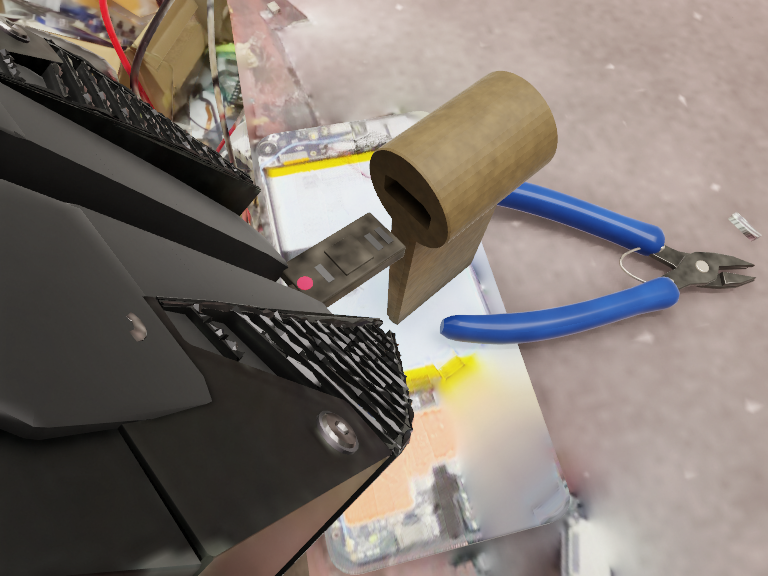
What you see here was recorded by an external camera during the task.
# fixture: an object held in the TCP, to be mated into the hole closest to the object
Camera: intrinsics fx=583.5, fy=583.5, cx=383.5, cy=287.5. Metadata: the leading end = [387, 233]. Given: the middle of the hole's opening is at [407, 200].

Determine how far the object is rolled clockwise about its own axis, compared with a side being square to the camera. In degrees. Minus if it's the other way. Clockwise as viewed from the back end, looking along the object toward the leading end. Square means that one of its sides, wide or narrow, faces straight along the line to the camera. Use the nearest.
-26.8

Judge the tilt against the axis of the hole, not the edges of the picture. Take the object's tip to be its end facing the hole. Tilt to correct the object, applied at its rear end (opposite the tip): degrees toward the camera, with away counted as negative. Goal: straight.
-5.6°

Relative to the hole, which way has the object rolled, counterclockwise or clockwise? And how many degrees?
2.1 degrees counterclockwise

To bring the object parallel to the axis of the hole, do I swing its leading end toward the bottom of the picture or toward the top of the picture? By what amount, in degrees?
3.9 degrees up

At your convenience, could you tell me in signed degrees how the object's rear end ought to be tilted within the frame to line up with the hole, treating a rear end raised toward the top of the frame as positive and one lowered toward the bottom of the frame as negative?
-3.9°
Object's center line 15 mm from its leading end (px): [336, 265]
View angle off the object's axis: 62.1 degrees
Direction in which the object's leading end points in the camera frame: [0.75, -0.52, 0.42]
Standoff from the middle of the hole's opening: 9 mm
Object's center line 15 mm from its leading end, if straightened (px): [337, 270]
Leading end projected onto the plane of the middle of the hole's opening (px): [414, 212]
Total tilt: 6.8 degrees
